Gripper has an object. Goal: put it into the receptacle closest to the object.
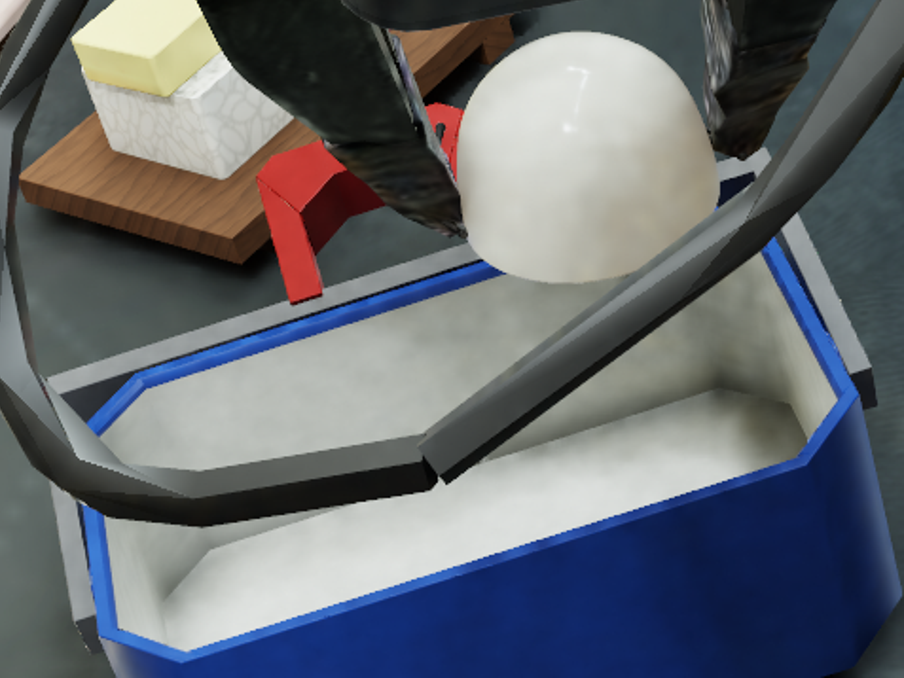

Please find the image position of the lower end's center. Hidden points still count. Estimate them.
(591, 209)
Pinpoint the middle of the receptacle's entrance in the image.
(445, 415)
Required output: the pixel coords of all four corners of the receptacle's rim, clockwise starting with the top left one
(83, 398), (732, 190), (861, 435), (119, 670)
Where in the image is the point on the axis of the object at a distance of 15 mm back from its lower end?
(575, 128)
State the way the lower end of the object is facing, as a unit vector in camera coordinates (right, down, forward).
[0.22, 0.79, 0.57]
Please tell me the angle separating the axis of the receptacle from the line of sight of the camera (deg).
52
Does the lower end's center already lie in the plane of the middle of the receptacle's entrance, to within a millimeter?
No
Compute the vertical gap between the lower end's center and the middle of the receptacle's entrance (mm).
35.7
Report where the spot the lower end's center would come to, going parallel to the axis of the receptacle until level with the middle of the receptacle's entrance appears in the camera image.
(640, 388)
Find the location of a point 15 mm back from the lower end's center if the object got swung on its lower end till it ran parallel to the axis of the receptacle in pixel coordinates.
(569, 128)
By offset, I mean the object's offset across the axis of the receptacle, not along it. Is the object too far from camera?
No
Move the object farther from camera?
Yes
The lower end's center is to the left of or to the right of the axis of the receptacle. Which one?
Right
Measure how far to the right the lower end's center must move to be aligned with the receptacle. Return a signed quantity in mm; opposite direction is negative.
-31.0
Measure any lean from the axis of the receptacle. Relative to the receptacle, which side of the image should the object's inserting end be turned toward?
Right
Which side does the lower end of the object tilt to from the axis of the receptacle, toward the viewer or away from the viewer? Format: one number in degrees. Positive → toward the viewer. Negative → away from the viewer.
-2
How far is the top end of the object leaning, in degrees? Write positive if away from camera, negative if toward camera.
-2°
